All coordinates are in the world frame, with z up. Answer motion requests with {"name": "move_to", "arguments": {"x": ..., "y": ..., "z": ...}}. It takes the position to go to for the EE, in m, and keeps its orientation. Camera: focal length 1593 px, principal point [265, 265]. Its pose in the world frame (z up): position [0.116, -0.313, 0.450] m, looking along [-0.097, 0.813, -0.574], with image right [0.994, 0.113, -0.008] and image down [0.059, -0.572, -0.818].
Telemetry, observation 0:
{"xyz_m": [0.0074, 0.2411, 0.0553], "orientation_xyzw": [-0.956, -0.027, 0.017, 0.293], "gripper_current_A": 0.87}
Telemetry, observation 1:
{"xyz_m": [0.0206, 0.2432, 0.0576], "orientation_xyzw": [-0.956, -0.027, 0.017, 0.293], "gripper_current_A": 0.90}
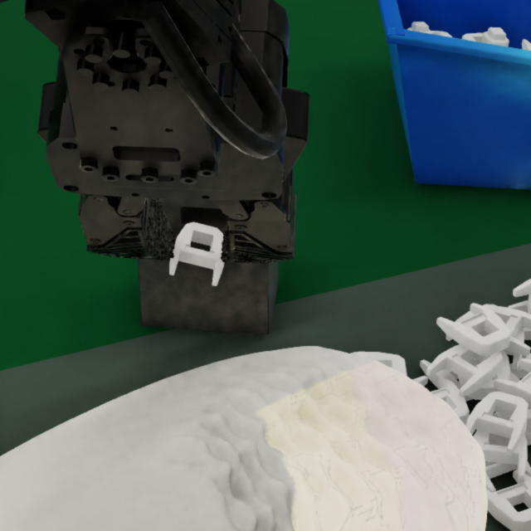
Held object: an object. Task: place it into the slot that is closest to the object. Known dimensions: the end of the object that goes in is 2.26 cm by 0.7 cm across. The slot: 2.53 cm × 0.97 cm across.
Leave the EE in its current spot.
{"name": "move_to", "arguments": {"x": 0.0206, "y": 0.2432, "z": 0.0576}}
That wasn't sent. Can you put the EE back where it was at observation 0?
{"name": "move_to", "arguments": {"x": 0.0074, "y": 0.2411, "z": 0.0553}}
